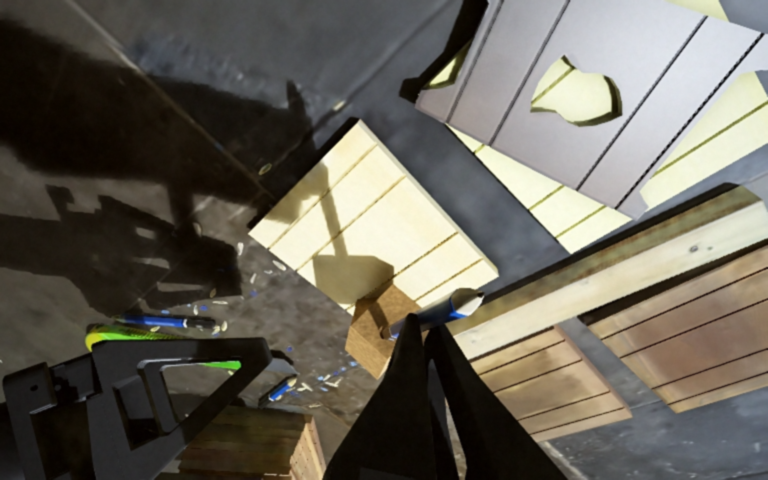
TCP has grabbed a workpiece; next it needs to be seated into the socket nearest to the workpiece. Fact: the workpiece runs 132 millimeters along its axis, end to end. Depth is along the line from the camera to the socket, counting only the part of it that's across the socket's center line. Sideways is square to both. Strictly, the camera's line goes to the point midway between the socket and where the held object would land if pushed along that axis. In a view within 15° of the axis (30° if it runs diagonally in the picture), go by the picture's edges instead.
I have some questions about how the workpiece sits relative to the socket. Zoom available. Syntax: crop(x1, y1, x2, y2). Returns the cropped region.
crop(320, 250, 420, 350)
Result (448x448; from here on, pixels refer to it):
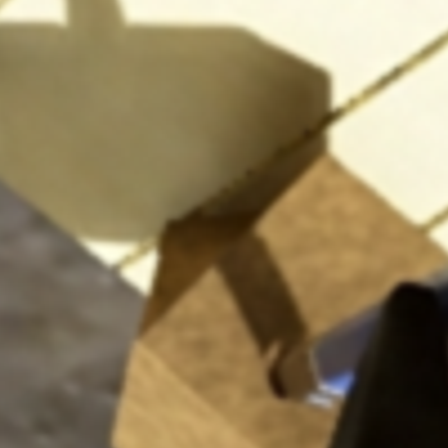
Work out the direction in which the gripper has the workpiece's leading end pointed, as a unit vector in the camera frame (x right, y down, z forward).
[-0.17, 0.31, 0.94]
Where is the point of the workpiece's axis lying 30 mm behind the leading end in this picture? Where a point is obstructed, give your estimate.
(354, 356)
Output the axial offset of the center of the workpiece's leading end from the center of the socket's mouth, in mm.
1.0 mm
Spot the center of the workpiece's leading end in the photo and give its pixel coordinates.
(306, 376)
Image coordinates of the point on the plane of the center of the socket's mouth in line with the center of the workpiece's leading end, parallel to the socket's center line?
(305, 379)
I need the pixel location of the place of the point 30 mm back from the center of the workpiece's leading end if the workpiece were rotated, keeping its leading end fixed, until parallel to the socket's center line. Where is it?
(351, 275)
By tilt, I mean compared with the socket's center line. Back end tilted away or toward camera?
toward
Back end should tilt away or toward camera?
away
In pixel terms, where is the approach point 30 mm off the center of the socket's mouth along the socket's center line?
(338, 268)
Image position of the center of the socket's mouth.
(295, 369)
